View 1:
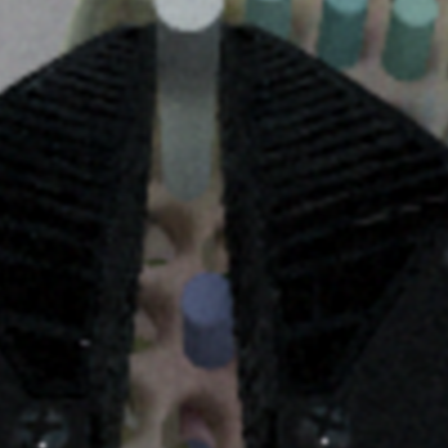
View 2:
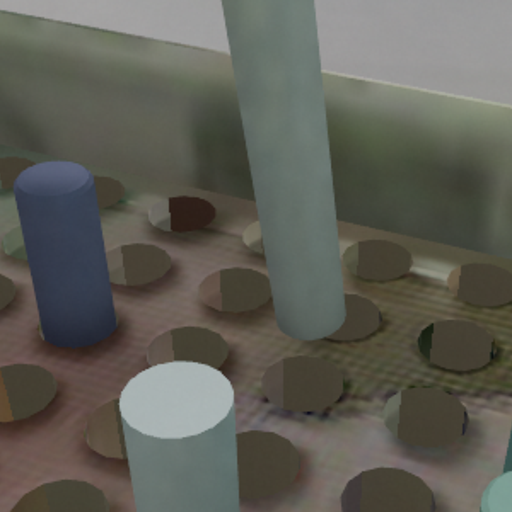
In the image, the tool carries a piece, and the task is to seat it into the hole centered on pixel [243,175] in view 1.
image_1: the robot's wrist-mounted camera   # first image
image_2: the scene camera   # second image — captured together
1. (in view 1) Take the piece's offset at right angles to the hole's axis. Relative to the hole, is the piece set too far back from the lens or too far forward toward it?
Too far forward toward the lens, 1 mm.
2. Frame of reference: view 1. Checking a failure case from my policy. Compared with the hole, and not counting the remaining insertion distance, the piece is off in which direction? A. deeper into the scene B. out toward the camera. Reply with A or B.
B
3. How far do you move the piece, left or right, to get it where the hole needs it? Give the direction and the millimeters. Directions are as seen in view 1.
10 mm right
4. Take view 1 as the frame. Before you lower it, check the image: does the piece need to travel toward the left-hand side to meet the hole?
No
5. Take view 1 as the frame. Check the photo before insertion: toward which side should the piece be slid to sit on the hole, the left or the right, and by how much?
The right, 10 mm
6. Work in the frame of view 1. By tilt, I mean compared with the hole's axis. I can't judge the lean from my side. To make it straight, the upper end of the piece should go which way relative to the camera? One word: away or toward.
away
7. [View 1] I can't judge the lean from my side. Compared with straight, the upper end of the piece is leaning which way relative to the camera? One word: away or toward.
toward
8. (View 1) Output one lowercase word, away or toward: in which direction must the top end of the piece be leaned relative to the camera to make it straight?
away
